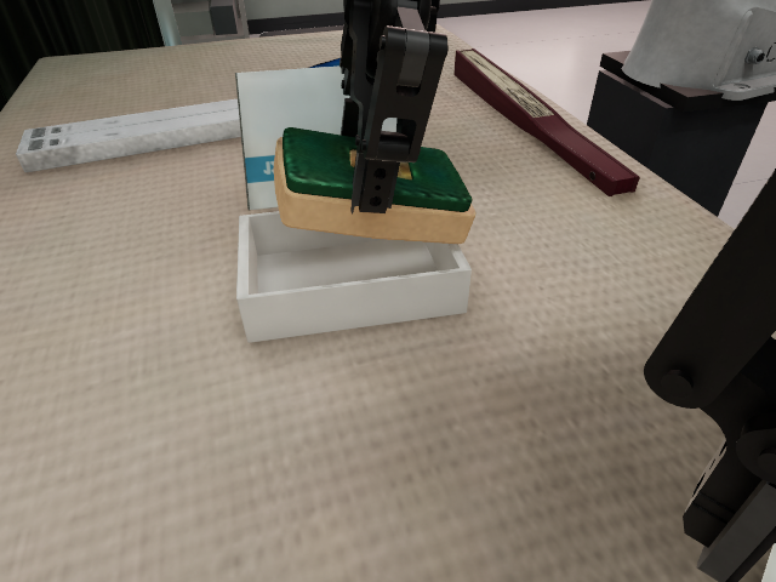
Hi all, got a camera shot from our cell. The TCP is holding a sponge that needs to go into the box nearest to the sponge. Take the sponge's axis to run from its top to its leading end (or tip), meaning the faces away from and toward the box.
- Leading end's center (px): x=367, y=206
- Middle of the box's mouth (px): x=347, y=239
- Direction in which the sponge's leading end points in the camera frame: [-0.23, 0.75, 0.62]
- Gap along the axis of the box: 21 mm
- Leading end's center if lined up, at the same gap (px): x=345, y=210
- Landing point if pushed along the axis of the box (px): x=369, y=235
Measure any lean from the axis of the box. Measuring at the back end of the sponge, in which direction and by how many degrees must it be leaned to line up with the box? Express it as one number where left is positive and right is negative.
+14°
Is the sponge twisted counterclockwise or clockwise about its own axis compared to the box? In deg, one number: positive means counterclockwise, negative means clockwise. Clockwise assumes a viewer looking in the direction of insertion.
0
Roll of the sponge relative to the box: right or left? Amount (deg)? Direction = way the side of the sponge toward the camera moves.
0°
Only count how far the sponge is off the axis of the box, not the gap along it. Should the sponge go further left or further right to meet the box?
left
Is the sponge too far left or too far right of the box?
right
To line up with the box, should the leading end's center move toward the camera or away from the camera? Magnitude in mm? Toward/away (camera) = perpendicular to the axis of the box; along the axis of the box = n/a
Toward, 4 mm
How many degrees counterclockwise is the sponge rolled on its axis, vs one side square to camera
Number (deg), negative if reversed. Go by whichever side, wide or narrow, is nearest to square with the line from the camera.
+15
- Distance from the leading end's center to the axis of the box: 14 mm
